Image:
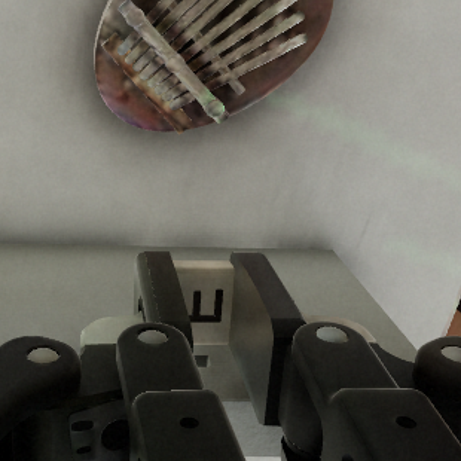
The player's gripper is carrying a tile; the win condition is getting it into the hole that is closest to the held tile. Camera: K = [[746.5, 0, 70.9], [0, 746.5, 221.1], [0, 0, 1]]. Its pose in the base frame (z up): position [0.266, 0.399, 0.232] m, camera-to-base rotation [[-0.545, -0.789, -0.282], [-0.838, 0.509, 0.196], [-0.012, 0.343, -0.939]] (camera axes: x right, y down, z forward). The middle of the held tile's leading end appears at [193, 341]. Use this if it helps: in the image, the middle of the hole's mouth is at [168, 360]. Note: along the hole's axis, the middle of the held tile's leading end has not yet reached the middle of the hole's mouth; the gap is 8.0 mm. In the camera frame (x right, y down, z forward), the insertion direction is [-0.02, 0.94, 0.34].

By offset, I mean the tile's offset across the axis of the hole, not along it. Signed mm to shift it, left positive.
5 mm
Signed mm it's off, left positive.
-5 mm
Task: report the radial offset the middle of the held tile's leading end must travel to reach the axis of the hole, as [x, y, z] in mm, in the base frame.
[2.6, 3.8, -4.8]
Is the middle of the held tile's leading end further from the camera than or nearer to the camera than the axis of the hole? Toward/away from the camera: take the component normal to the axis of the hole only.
nearer
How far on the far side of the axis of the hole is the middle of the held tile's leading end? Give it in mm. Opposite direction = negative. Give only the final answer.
-4
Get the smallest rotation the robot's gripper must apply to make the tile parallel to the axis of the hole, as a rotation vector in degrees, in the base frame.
[-1, -1, -1]
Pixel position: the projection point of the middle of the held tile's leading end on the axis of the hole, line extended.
[170, 330]
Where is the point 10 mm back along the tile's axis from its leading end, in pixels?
[195, 301]
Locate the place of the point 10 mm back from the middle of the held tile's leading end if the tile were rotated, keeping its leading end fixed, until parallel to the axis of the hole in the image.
[196, 302]
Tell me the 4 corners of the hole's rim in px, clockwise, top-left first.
[126, 354], [208, 355], [211, 367], [128, 365]
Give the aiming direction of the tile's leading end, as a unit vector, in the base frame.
[-0.84, 0.55, 0.02]
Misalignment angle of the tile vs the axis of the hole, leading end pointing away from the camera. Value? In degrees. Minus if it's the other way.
-1
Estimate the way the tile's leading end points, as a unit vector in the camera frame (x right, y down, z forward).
[0.00, 0.95, 0.33]
